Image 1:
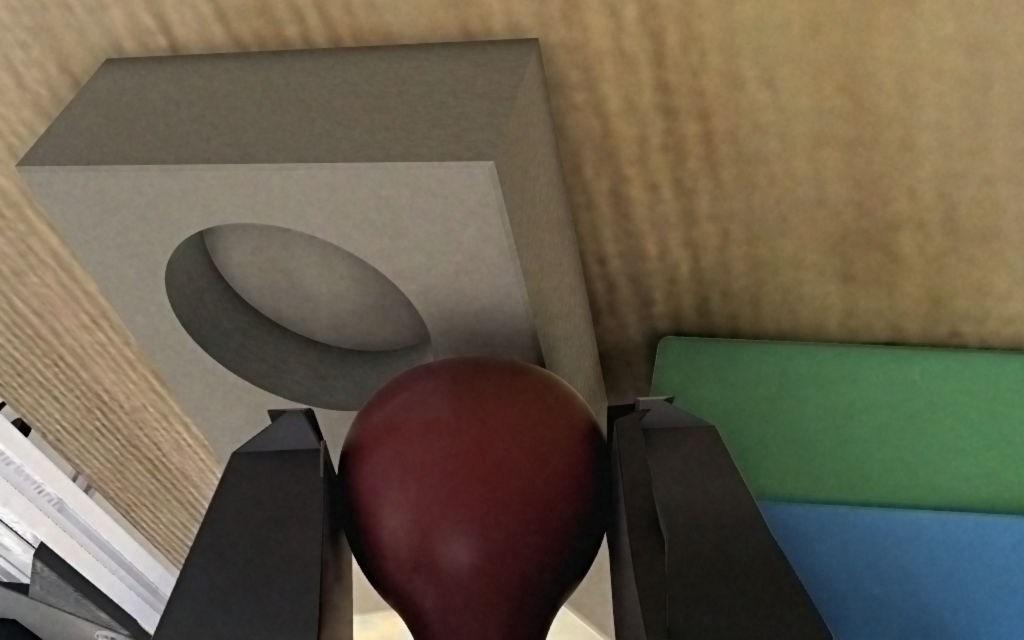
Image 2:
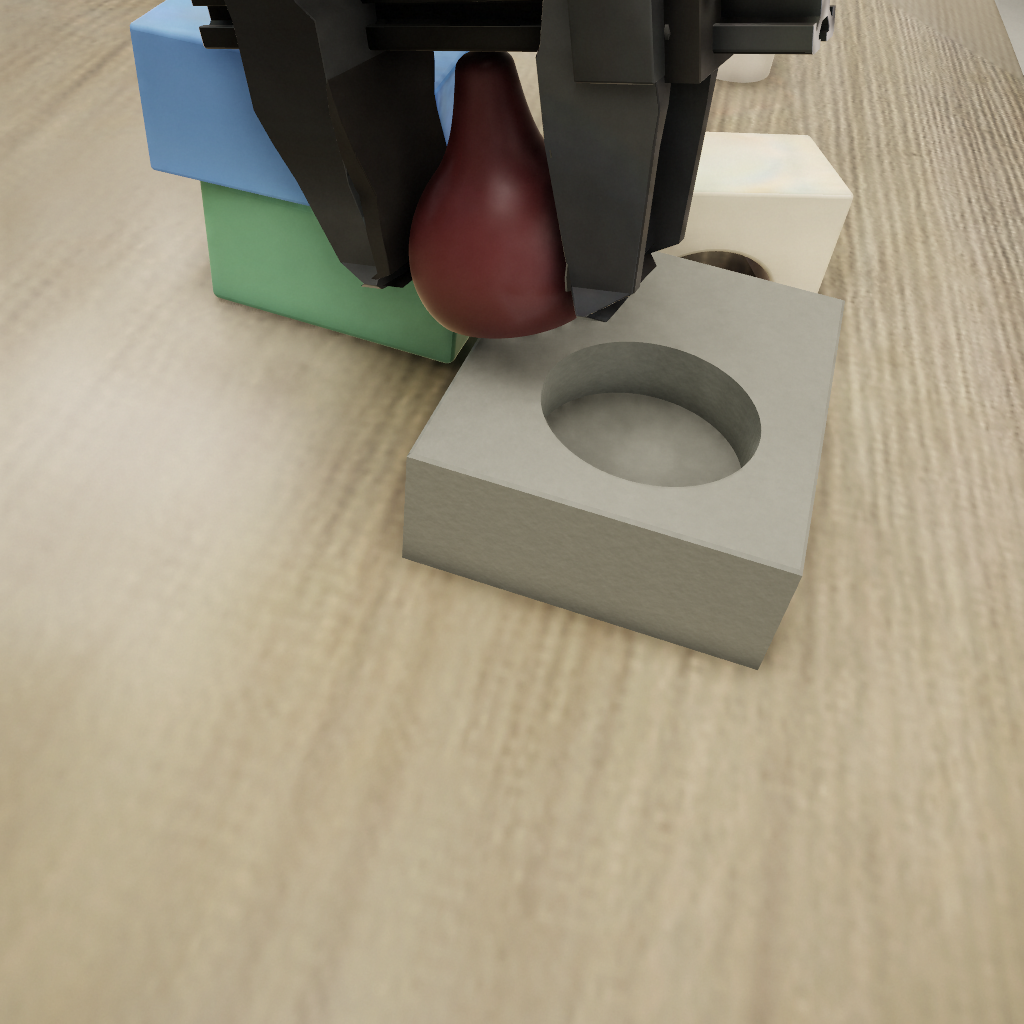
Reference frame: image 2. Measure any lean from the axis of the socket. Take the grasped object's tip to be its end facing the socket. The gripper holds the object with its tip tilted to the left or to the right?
The tip is tilted to the right.
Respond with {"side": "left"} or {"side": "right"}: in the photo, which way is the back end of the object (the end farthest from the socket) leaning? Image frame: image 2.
{"side": "left"}
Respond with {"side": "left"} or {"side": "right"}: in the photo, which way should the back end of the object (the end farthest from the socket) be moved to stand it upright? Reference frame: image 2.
{"side": "right"}
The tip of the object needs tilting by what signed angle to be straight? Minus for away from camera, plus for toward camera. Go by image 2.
-7°
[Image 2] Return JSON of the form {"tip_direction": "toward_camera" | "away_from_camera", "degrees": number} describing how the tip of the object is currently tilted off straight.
{"tip_direction": "toward_camera", "degrees": 7}
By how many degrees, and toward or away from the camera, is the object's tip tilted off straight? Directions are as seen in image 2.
7 degrees, toward the camera.
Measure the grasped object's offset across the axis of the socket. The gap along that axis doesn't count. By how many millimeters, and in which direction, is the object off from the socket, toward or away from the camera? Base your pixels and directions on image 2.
8 mm away from the camera
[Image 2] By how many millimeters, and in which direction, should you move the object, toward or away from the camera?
8 mm toward the camera
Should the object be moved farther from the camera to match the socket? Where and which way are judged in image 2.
No
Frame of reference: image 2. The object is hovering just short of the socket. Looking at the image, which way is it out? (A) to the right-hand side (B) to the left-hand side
B
